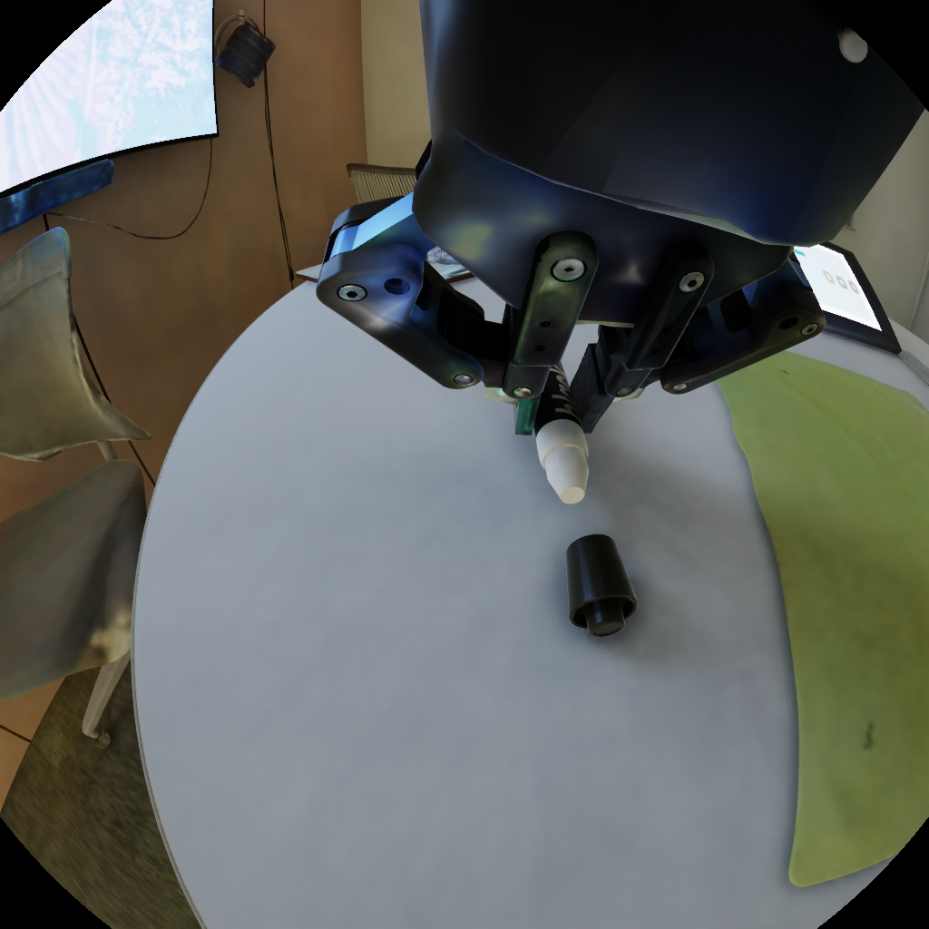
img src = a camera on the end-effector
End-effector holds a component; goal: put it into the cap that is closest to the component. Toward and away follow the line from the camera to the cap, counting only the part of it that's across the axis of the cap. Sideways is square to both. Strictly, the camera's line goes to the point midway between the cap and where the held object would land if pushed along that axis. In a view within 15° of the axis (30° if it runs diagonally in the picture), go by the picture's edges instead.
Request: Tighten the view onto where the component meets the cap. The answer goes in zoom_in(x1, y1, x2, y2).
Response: zoom_in(490, 400, 690, 600)
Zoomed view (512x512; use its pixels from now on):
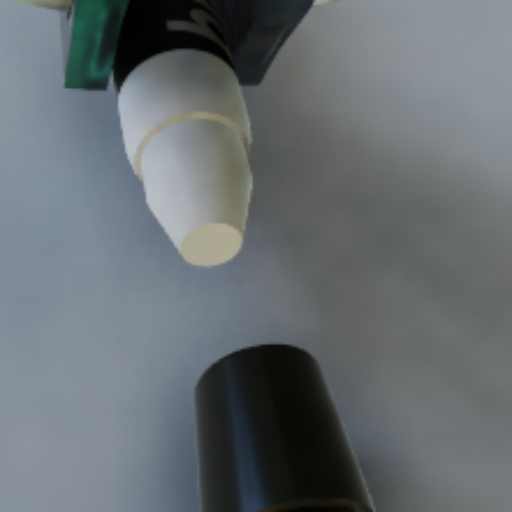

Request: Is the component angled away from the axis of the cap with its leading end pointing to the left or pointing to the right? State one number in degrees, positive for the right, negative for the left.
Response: -1

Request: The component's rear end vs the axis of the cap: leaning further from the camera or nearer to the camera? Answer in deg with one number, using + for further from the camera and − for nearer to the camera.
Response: -2

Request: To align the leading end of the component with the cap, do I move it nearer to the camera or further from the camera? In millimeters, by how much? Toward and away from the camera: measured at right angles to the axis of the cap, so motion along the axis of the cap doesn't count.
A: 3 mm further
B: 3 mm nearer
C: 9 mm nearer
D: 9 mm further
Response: D

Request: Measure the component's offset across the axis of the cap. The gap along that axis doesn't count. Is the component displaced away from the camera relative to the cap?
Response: No
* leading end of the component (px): (211, 245)
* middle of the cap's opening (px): (257, 384)
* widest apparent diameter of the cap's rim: 119 px
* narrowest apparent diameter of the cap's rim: 68 px
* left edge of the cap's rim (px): (199, 398)
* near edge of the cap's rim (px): (250, 349)
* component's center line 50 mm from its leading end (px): (158, 13)
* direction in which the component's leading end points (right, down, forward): [-0.03, 0.69, -0.73]

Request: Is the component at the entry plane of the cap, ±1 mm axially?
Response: no
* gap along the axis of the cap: 16 mm
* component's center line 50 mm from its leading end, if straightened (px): (154, 23)
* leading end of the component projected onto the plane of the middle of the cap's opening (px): (233, 344)
